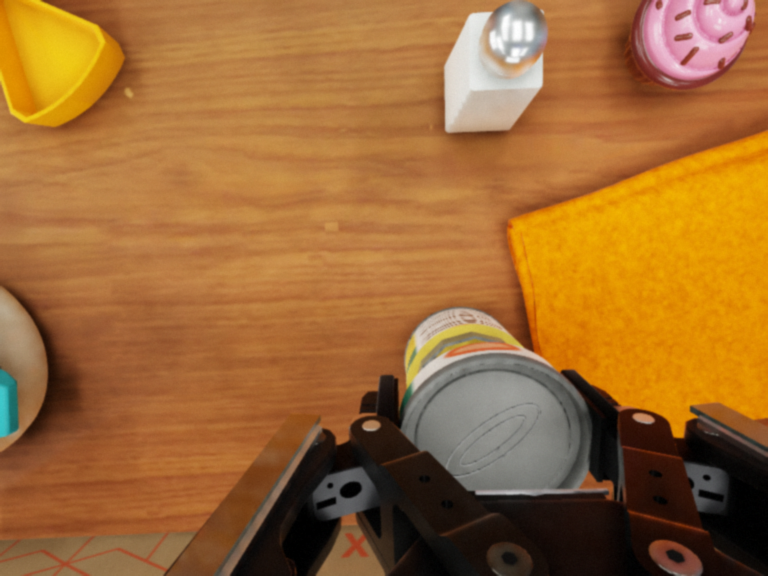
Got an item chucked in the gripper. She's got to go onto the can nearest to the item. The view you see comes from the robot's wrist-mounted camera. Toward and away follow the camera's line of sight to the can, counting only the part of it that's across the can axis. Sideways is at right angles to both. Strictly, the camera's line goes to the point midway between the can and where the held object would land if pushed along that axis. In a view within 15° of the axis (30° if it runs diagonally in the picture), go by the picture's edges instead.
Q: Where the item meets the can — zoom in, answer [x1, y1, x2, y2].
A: [300, 200, 600, 500]
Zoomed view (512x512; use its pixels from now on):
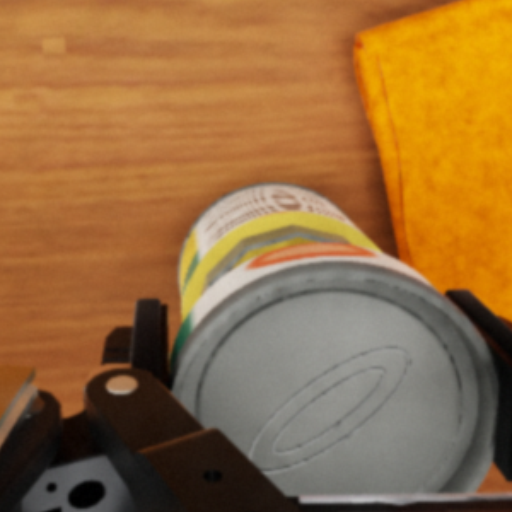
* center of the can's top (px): x=298, y=332
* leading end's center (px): x=317, y=384
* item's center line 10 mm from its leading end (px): x=328, y=412
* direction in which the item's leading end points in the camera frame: [0.03, -0.22, 0.97]
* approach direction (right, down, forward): [0.03, -0.14, 0.99]
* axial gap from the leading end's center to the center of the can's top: 4.5 cm
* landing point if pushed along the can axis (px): x=283, y=307
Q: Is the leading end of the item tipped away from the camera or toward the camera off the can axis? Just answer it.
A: toward
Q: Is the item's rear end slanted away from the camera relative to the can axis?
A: yes
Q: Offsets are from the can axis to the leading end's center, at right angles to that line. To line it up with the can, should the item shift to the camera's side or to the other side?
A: the other side
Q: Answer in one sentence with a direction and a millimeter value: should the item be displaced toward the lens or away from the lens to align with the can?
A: It should be displaced 8 mm away from the lens.
